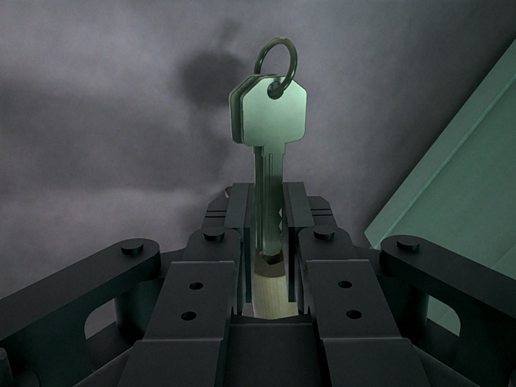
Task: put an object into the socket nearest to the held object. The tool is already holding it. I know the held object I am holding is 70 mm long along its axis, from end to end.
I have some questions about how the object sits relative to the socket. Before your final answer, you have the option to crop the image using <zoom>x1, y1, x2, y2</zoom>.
<zoom>200, 170, 330, 300</zoom>
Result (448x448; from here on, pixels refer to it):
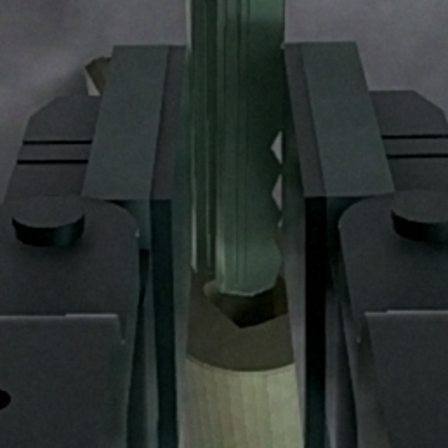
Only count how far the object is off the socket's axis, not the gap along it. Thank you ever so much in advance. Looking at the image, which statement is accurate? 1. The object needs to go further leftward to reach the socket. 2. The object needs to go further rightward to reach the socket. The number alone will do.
2
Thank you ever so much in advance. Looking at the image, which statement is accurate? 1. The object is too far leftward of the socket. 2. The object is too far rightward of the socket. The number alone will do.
1
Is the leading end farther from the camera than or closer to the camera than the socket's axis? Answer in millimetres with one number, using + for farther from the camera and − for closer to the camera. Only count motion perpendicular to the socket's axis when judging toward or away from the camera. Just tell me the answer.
0.2
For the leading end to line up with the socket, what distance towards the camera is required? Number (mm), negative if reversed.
0.2
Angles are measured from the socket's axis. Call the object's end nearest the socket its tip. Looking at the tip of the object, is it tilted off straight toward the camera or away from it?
Toward
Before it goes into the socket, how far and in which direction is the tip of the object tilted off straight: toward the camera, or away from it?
16° toward the camera
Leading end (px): [233, 282]
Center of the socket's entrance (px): [253, 295]
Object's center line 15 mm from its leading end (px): [233, 149]
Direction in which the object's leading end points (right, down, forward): [0.01, 0.89, 0.45]
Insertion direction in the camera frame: [0.08, 0.73, 0.68]
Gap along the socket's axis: 2.1 mm
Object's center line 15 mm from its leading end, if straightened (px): [221, 176]
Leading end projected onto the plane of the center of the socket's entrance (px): [234, 295]
